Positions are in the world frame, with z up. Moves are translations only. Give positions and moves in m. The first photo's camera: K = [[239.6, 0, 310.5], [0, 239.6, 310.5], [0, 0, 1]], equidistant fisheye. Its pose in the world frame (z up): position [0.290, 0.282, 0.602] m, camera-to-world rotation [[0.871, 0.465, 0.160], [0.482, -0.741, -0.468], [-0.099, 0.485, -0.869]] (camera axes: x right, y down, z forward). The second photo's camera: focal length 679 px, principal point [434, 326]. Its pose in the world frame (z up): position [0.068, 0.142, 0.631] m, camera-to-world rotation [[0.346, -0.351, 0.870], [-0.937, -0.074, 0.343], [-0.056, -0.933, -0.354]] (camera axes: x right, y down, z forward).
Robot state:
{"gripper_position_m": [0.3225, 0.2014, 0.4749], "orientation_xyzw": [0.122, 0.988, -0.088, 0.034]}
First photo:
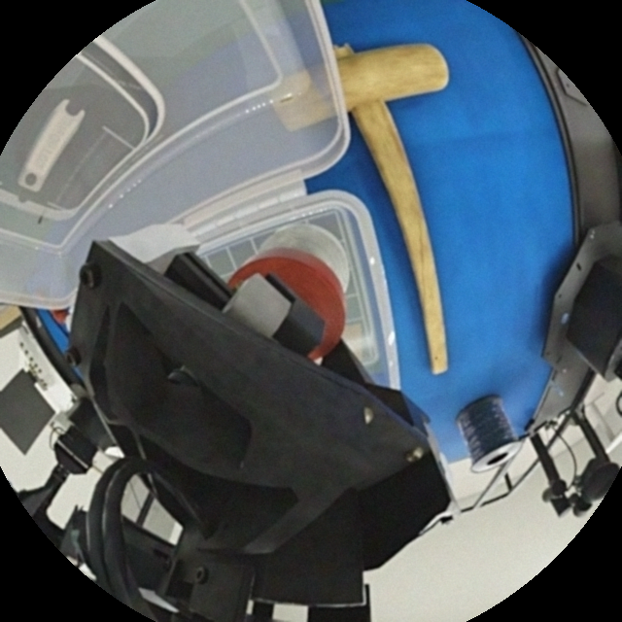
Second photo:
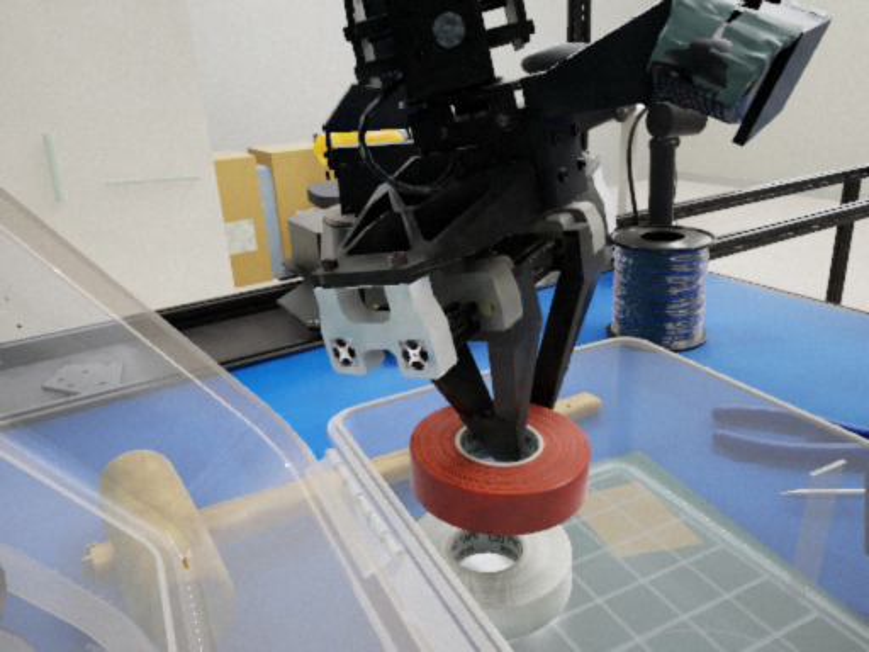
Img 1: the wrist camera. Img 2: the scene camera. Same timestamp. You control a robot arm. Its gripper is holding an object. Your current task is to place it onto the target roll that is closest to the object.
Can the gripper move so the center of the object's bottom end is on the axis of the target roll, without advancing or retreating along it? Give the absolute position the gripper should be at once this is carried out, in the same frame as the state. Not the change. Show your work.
Now at [0.3225, 0.2014, 0.4749]
Move by [0.0000, 0.0061, 0.0000]
x: 0.3225 + 0.0000 = 0.3225
y: 0.2014 + 0.0061 = 0.2075
z: 0.4749 + 0.0000 = 0.4749
So: [0.3225, 0.2075, 0.4749]
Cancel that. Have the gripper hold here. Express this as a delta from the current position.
[0.0000, 0.0000, 0.0000]
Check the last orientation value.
[0.122, 0.988, -0.088, 0.034]
